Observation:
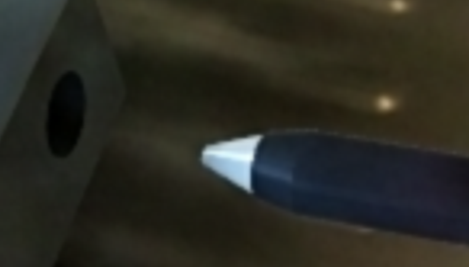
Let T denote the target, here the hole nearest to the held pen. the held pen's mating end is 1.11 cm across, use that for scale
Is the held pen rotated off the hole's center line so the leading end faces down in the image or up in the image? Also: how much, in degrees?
0 degrees
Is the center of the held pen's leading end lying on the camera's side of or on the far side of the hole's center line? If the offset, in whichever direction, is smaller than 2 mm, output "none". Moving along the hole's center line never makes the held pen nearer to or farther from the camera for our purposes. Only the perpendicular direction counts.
none
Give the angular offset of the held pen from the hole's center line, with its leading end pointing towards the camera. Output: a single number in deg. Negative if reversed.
-4
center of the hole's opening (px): [66, 115]
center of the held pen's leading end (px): [204, 155]
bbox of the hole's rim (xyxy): [46, 70, 85, 158]
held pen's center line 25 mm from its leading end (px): [389, 187]
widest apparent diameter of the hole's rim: 89 px
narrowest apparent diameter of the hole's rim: 37 px
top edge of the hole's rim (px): [73, 70]
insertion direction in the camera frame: [-0.95, -0.16, 0.25]
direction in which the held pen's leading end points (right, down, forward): [-0.93, -0.17, 0.33]
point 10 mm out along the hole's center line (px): [134, 125]
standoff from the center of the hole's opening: 20.1 mm
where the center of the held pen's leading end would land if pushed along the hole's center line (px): [66, 132]
